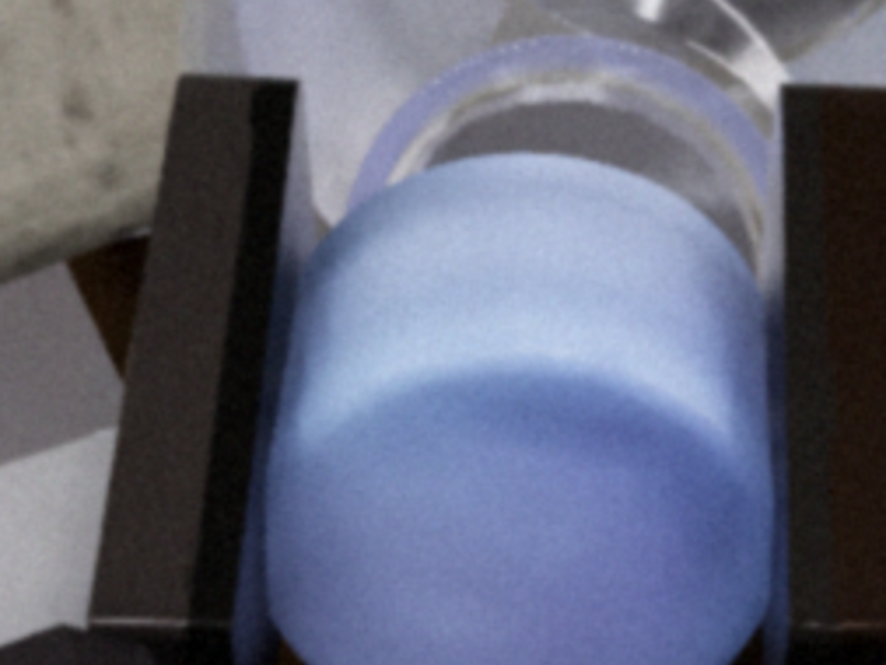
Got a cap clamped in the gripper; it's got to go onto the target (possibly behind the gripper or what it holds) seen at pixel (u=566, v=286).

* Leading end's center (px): (529, 353)
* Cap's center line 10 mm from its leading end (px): (521, 461)
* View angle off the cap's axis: 38.5 degrees
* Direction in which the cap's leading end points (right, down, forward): [-0.03, -0.49, 0.87]
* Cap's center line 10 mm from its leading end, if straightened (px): (511, 414)
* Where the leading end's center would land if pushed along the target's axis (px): (538, 320)
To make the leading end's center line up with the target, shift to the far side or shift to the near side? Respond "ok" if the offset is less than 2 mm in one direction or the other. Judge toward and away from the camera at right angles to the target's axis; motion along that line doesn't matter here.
Near side
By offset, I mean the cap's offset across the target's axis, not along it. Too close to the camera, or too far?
Too far.
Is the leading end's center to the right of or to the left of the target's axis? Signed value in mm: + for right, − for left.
-1.1
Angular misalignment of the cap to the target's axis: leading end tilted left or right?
Left
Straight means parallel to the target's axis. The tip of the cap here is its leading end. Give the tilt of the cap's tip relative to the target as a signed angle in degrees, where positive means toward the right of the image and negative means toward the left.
-7.2°
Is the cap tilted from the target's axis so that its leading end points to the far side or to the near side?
Near side
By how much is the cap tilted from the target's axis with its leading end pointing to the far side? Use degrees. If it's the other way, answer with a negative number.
-16.6
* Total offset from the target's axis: 2.9 mm
